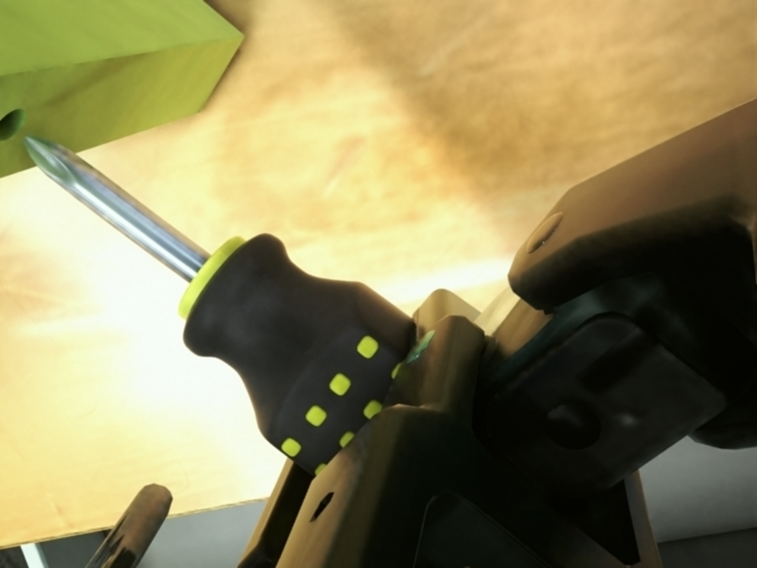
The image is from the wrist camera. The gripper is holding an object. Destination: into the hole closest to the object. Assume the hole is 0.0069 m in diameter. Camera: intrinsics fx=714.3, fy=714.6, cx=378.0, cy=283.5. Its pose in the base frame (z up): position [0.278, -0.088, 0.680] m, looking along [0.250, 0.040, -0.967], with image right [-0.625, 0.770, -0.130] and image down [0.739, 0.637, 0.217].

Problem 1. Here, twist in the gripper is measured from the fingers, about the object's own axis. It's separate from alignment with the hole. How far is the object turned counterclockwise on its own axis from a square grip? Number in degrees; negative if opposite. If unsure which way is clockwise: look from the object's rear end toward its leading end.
4
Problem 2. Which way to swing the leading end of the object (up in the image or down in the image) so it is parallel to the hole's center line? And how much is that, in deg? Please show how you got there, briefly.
Leading end at x=26, y=138
50 mm back along its center line: x=260, y=315
If it were straight, that would be at x=254, y=324
The difference has a component of 11.1 px up in the image
At about 5.89 px/mm, that's 11.1 / 5.89 = 1.9 mm
Its rear end leans asin(1.9 / 50) = 2° that way, so its leading end points down in the image
So: Up, 2°
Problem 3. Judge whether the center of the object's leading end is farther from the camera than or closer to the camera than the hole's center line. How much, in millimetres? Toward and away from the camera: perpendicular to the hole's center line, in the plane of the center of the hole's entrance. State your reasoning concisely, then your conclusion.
Leading end at x=26, y=138, hole at x=10, y=125
Gap along the axis ≈ 3.4 mm
Pushed straight in, it lands at x=10, y=125
Its miss has a component of 0.9 px farther from the camera
Scale that way ≈ 2.89 px/mm
Offset = 0.9 / 2.89 = 0.3 mm
So: Farther, 0.3 mm
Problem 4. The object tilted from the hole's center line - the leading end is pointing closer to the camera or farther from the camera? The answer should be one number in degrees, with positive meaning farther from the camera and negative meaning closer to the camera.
3
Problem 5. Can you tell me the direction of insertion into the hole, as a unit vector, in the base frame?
[0.00, -1.00, 0.00]
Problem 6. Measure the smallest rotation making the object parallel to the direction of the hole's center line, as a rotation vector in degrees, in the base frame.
[-2, 0, -3]
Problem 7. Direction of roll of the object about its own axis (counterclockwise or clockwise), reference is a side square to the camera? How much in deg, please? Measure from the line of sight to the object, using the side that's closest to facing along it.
Counterclockwise, 26°
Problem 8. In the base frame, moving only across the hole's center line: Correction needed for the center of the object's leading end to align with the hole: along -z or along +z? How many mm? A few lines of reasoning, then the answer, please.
Move down in the image ≈ 0.0 mm, along [0.92, 0.00, 0.40]
Move farther from the camera ≈ -0.3 mm, along [0.40, 0.00, -0.92]
z: 0.0 × 0.4 + -0.3 × -0.92 = 0.3 mm
So: +z, 0.3 mm
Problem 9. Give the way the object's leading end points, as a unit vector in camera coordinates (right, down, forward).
[-0.80, -0.60, 0.01]
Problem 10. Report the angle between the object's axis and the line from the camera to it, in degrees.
62°
